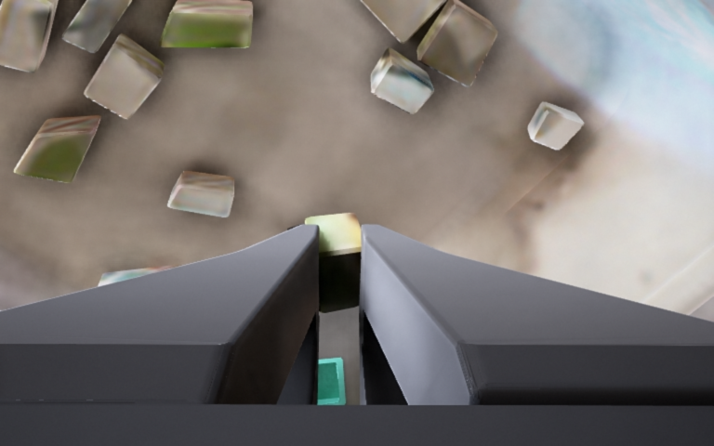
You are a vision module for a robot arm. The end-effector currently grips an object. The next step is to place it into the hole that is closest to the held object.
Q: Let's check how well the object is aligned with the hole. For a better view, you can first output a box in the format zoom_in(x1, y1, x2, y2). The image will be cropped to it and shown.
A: zoom_in(210, 156, 500, 446)
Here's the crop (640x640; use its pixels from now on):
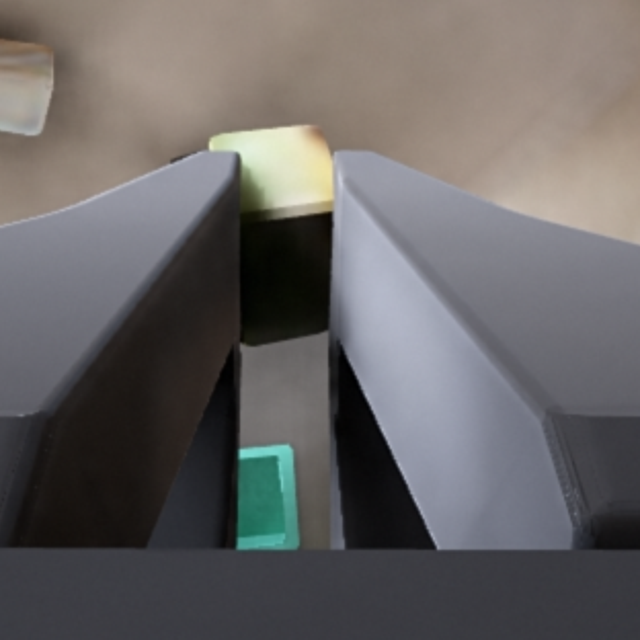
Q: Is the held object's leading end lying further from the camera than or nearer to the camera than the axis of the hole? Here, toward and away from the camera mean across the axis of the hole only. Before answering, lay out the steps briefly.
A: Leading end at (274, 300), hole at (225, 503)
Gap along the axis ≈ 12.5 mm
Pushed straight in, it lands at (292, 438)
Its miss has a component of 54.8 px further from the camera
Scale that way ≈ 9.99 px/mm
Offset = 54.8 / 9.99 = 5.5 mm
Final answer: further
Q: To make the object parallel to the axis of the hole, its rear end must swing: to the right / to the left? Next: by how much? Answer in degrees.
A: left, 5°
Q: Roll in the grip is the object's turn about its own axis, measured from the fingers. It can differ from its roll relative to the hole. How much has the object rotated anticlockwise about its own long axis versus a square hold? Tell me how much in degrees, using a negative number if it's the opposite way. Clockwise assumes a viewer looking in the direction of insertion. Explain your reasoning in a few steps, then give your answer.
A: Across its leading end, its midline runs from (228, 307) to (321, 292)
Square in the fingers, that would run from (227, 300) to (322, 300)
So it's rolled about 12° anticlockwise
Final answer: +12
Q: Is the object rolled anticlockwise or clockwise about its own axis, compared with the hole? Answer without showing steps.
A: anticlockwise
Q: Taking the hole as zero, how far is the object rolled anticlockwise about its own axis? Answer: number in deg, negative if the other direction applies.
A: +9
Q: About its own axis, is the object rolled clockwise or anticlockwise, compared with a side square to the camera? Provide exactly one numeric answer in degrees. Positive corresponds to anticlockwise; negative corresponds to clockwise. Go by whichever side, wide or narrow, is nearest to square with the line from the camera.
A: +12
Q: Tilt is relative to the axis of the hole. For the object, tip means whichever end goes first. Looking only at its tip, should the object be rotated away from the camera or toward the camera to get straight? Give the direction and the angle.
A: Toward the camera, 11°
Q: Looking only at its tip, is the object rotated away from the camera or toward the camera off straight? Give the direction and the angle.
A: Away from the camera, 11°
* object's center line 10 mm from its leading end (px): (275, 196)
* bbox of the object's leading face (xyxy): [217, 249, 335, 353]
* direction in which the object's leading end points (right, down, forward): [-0.02, 0.71, 0.70]
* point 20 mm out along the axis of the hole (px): (188, 272)
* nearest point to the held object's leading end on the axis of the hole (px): (203, 364)
